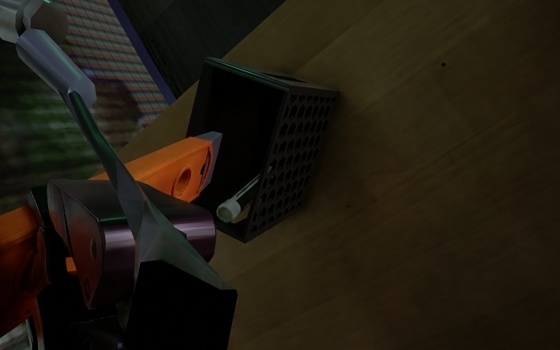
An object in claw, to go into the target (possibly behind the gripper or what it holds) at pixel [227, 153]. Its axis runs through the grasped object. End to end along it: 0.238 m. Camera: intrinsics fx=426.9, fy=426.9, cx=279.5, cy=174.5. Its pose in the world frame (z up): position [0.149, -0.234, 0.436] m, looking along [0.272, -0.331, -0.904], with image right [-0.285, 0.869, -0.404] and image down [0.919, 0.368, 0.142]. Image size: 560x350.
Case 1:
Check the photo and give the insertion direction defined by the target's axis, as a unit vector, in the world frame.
[0.00, 0.00, -1.00]

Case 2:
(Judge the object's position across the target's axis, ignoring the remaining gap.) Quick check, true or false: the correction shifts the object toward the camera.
True

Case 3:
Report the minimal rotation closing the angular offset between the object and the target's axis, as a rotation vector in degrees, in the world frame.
[12, -4, 0]

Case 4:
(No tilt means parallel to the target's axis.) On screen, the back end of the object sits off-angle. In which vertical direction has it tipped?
Down

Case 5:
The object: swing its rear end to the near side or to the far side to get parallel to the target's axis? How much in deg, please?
far side, 8 degrees

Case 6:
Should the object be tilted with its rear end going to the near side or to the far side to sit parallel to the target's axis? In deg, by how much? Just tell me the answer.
far side, 8 degrees

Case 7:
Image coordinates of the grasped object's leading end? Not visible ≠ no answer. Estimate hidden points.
(211, 157)

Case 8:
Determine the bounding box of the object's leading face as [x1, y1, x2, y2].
[200, 129, 223, 183]

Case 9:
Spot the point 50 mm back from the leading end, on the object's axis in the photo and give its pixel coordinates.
(182, 174)

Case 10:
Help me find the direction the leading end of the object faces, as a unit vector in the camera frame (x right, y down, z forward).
[0.24, -0.27, 0.93]

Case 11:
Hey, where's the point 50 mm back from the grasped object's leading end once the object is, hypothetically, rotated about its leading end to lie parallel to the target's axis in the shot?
(170, 164)

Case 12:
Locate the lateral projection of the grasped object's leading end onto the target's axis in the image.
(214, 156)

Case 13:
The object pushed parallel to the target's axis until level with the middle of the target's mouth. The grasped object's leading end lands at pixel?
(224, 154)
